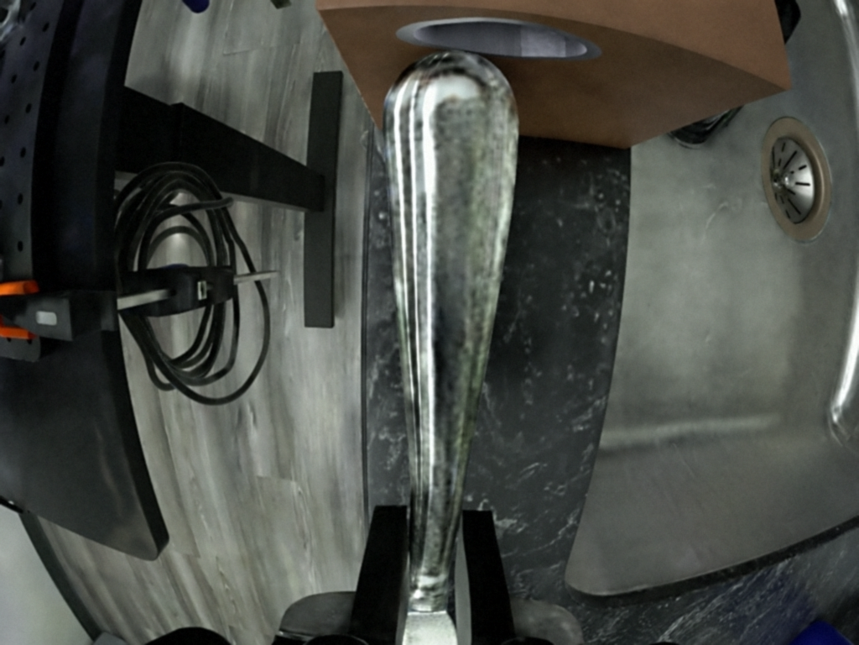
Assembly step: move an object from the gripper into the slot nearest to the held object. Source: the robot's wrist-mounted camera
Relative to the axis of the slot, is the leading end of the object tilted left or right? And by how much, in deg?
1° right
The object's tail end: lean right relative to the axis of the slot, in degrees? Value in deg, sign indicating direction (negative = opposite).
-1
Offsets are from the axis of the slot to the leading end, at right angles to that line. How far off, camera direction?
4 mm too far from the camera.
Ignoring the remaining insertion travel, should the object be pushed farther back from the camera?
No.
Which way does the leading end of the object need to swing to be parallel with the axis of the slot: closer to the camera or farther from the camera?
farther
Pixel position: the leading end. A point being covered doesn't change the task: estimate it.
[455, 52]
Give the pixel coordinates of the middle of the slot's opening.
[502, 39]
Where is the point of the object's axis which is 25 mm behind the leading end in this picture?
[450, 195]
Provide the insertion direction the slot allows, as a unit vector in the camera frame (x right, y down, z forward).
[0.03, -0.98, -0.21]
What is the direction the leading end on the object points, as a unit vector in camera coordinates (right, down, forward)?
[0.04, -0.96, -0.27]
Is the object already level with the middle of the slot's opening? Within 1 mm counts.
yes
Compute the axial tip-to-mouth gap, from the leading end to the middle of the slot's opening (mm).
1
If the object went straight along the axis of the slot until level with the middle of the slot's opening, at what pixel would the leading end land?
[455, 49]
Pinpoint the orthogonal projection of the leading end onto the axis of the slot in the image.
[502, 43]
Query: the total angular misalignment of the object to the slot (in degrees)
4
